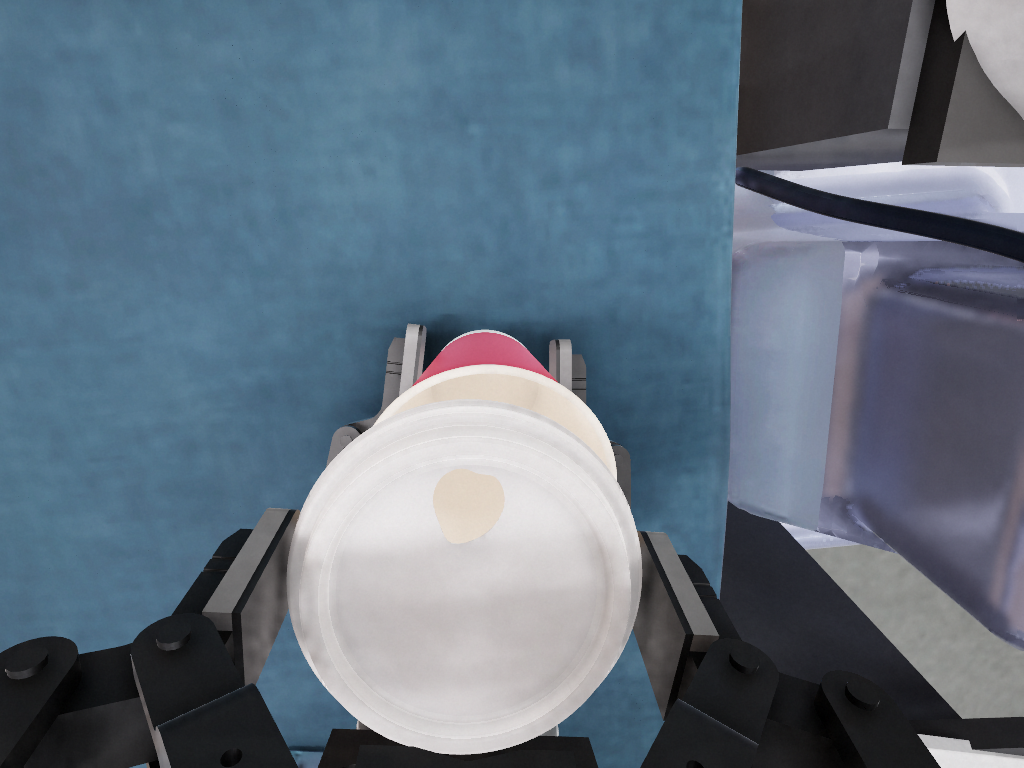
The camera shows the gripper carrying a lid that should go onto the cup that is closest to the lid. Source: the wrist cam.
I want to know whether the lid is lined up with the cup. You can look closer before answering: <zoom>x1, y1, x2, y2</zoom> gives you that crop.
<zoom>180, 188, 760, 768</zoom>
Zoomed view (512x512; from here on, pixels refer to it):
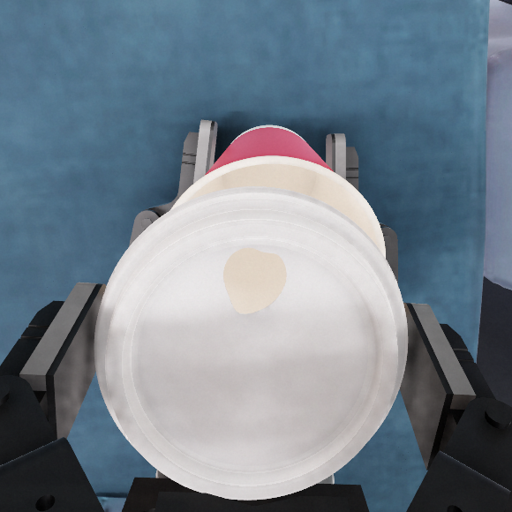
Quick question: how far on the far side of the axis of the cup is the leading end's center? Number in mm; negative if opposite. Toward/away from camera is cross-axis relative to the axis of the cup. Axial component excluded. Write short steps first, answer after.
Leading end at (254, 338), cup at (272, 268)
Gap along the axis ≈ 39.0 mm
Pushed straight on, it lands at (257, 269)
Its miss has a component of 0.8 px away from the camera
Scale that way ≈ 2.62 px/mm
Offset = 0.8 / 2.62 = 0.3 mm
So: 0.3
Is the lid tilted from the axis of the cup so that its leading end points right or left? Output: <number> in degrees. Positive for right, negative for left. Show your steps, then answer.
Leading end at (254, 338)
10 mm back along its center line: (254, 355)
If it were straight, that would be at (253, 363)
The difference has a component of 0.9 px right
At about 4.0 px/mm, that's 0.9 / 4.0 = 0.2 mm
Its tail end leans asin(0.2 / 10) = 1° that way, so its leading end points left
So: -1
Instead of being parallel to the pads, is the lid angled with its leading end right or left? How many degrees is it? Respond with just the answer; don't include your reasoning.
0°
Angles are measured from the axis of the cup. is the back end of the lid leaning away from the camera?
no
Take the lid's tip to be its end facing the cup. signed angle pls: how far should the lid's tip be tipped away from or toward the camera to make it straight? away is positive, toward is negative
-12°
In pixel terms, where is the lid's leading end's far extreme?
(254, 482)
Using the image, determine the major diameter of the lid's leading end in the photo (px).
309
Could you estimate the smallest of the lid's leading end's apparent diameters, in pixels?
293
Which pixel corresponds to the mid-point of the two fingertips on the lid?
(255, 311)
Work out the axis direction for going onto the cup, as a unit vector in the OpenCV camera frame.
[-0.05, -0.30, 0.95]
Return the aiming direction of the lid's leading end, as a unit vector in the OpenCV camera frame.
[-0.08, -0.09, 0.99]
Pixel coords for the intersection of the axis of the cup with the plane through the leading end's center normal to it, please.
(273, 337)
